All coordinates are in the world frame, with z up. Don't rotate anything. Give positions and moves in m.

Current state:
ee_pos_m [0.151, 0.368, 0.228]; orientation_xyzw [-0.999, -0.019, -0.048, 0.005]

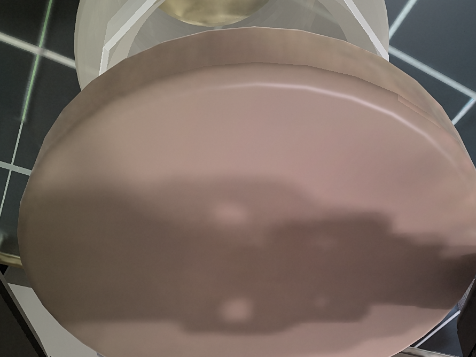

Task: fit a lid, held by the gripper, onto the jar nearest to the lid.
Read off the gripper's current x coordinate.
0.151 m
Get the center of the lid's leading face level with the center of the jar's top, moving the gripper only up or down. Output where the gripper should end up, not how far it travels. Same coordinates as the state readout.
[0.151, 0.368, 0.205]
